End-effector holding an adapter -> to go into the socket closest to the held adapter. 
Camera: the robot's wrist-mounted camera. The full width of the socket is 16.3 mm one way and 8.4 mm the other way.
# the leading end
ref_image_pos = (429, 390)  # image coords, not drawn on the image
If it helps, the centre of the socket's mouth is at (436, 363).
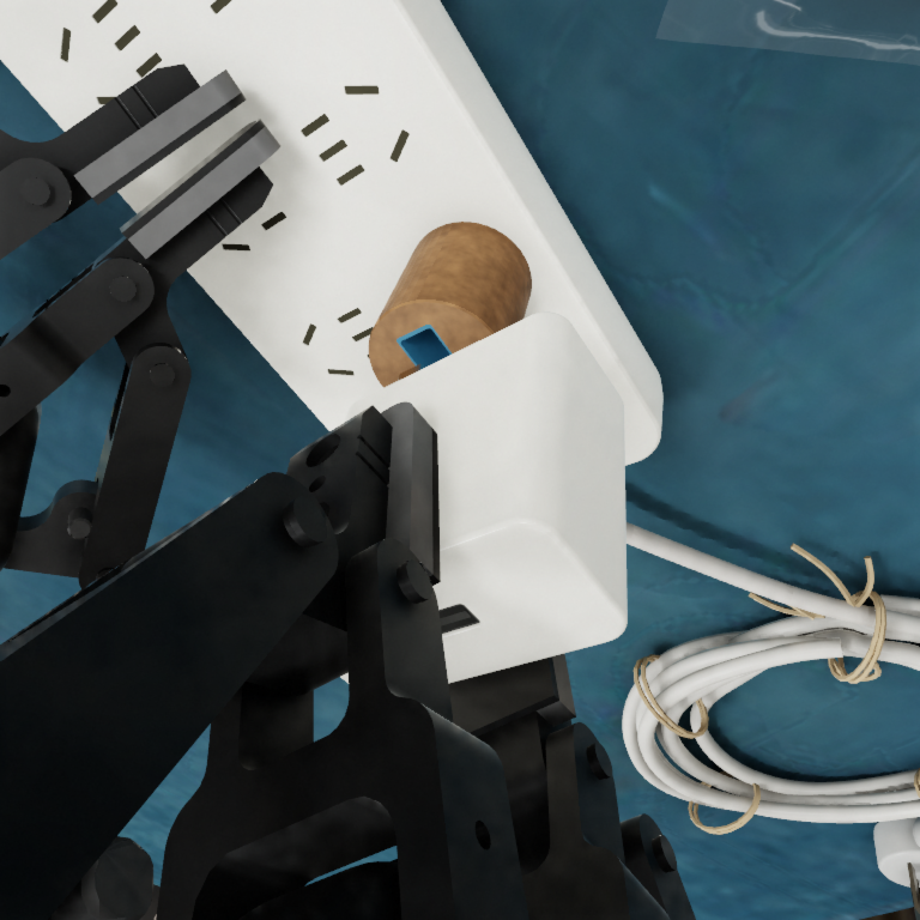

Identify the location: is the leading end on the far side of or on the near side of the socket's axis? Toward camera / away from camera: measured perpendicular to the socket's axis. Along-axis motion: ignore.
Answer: far side

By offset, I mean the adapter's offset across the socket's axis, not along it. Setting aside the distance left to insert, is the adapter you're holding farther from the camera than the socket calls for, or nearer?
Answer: Farther
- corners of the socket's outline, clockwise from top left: (399, 342), (430, 327), (472, 384), (441, 397)
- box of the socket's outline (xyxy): [399, 327, 472, 397]
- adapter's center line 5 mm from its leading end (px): (425, 405)
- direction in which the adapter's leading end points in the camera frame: [0.14, -0.68, 0.72]
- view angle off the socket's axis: 38°
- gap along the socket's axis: 4.6 mm
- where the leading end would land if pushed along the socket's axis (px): (434, 378)
